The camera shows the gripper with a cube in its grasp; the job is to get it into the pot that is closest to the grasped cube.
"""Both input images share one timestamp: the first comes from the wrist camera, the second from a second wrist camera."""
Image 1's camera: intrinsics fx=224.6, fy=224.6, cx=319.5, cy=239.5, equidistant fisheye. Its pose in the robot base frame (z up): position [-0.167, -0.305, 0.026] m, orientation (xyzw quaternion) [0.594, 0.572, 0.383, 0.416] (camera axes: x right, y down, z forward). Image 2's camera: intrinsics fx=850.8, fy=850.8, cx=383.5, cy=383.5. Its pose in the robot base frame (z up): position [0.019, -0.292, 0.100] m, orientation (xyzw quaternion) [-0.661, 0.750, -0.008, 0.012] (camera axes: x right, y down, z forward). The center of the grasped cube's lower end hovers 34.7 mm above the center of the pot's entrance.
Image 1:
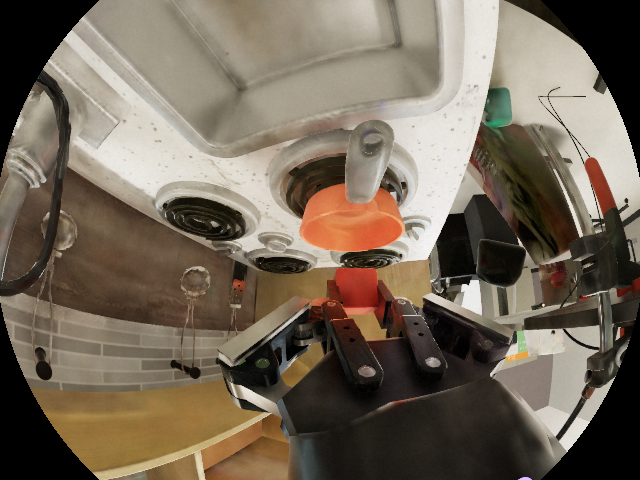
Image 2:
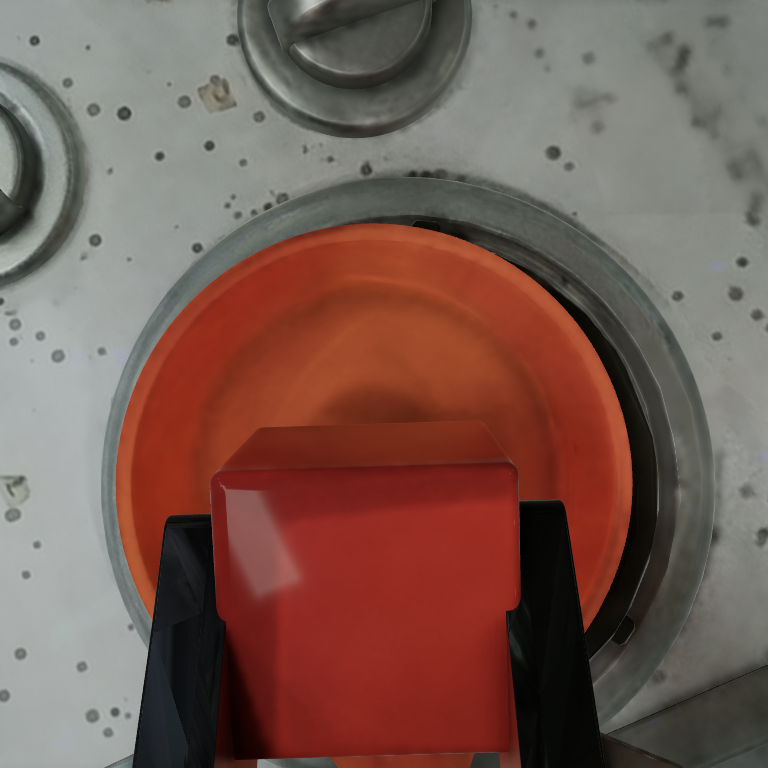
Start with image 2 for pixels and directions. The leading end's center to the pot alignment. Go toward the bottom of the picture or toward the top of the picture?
Up
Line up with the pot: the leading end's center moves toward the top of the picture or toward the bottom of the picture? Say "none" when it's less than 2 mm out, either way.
Up
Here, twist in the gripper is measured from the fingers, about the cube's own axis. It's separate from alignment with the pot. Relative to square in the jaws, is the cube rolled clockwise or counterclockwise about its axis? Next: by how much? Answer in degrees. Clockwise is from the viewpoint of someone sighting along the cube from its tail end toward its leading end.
Clockwise, 1°
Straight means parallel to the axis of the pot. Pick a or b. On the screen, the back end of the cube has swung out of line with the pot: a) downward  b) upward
a
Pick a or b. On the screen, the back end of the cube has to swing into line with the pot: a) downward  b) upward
b
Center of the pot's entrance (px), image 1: (352, 235)
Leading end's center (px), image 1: (353, 274)
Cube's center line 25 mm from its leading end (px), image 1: (354, 306)
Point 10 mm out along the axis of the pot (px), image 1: (352, 246)
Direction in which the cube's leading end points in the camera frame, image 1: [0.01, -0.88, 0.48]
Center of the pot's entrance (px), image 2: (372, 483)
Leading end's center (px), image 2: (373, 533)
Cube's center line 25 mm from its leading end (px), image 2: (369, 602)
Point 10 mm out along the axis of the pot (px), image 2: (370, 488)
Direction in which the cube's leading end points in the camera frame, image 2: [0.01, -0.11, 0.99]
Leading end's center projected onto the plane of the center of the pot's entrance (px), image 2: (377, 503)
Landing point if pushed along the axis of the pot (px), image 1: (352, 233)
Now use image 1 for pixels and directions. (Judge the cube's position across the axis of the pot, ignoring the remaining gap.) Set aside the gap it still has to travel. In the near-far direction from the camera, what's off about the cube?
It's too near the camera.
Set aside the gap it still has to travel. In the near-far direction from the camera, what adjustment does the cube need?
Move it farther from the camera.
